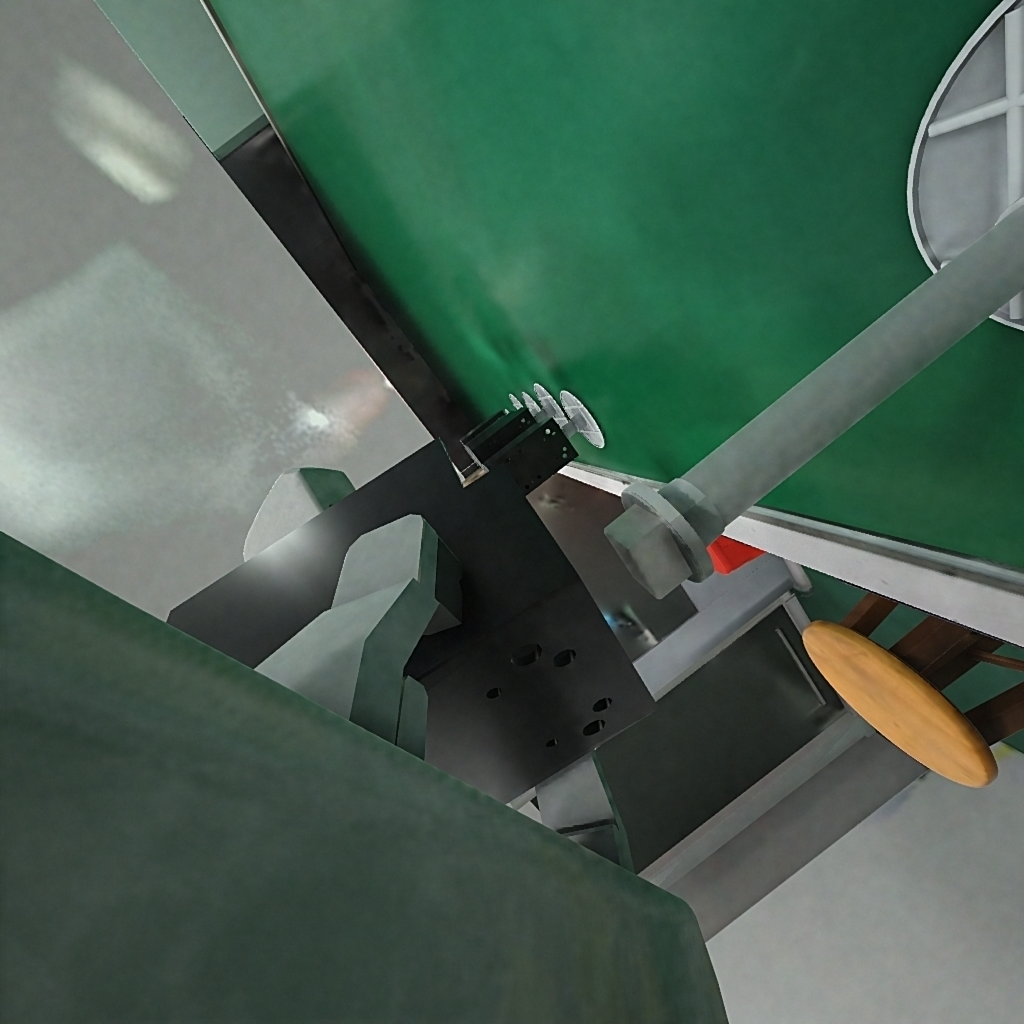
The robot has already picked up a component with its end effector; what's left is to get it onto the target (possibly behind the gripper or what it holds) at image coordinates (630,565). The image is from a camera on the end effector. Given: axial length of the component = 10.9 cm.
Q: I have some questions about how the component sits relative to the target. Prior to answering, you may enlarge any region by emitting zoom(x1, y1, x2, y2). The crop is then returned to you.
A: zoom(370, 400, 810, 840)
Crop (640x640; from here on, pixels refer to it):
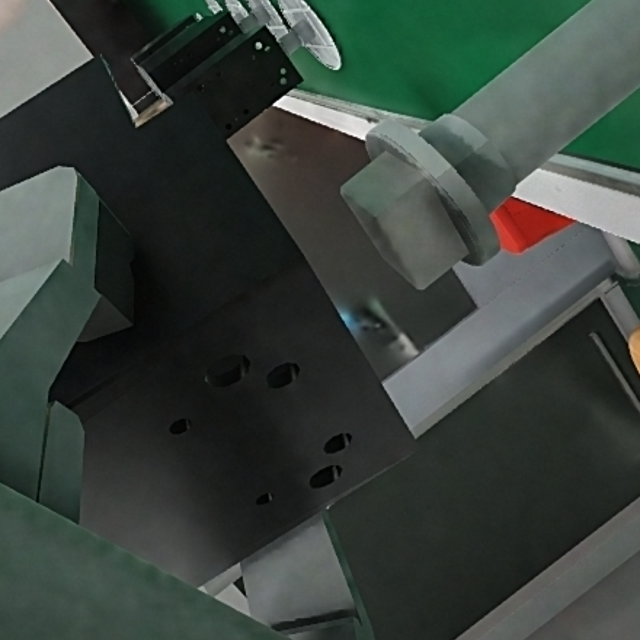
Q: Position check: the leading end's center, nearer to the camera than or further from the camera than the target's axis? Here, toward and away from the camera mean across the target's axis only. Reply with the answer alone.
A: Further
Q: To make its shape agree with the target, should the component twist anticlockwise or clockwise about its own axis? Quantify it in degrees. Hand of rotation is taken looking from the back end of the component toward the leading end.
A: Anticlockwise, 12 deg
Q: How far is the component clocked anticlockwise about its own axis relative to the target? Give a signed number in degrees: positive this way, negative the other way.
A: -12
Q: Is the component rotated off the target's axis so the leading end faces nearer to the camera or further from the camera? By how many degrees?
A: 0 deg
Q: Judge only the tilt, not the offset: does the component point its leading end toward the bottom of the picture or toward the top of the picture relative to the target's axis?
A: Down
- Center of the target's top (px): (378, 240)
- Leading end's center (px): (311, 276)
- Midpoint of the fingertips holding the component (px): (179, 336)
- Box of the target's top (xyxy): [334, 185, 422, 296]
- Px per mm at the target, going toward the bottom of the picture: 6.3
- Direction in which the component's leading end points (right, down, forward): [0.84, -0.54, -0.02]
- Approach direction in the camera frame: [0.79, -0.61, 0.01]
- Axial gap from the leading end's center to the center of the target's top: 12.2 mm
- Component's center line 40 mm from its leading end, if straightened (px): (126, 418)
